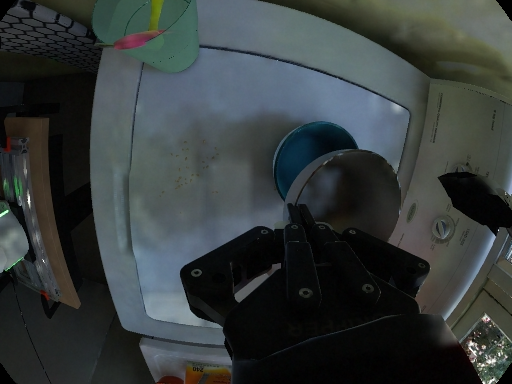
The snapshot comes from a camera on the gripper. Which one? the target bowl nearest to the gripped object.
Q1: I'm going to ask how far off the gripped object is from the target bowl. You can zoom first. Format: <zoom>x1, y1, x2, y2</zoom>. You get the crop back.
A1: <zoom>200, 90, 400, 290</zoom>
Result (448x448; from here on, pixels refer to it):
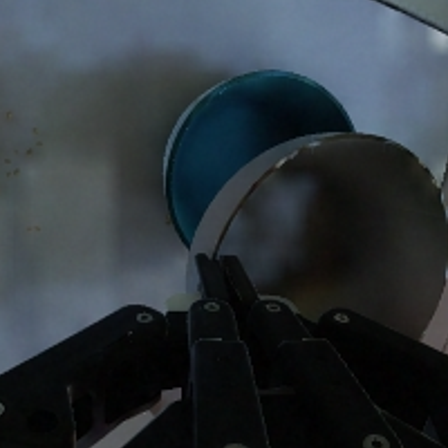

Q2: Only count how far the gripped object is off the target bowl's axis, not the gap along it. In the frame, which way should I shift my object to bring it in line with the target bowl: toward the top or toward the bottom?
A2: top

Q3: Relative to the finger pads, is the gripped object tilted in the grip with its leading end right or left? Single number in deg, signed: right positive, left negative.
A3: -7.6

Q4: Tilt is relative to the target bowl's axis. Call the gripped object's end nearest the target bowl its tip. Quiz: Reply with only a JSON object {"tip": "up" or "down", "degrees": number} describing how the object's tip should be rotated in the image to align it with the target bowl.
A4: {"tip": "up", "degrees": 3.9}
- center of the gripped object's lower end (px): (281, 240)
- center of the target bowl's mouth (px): (272, 180)
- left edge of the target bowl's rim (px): (171, 182)
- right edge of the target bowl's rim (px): (357, 180)
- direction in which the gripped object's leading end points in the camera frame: [-0.12, -0.27, 0.96]
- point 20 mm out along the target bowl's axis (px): (288, 190)
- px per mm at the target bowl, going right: 1.7

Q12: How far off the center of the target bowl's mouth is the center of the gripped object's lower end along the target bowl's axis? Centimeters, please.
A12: Can't tell exactly at this size: probably 0.8 to 3.5 cm. A closer look would help.
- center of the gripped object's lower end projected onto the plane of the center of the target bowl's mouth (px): (259, 221)
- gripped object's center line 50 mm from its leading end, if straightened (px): (330, 283)
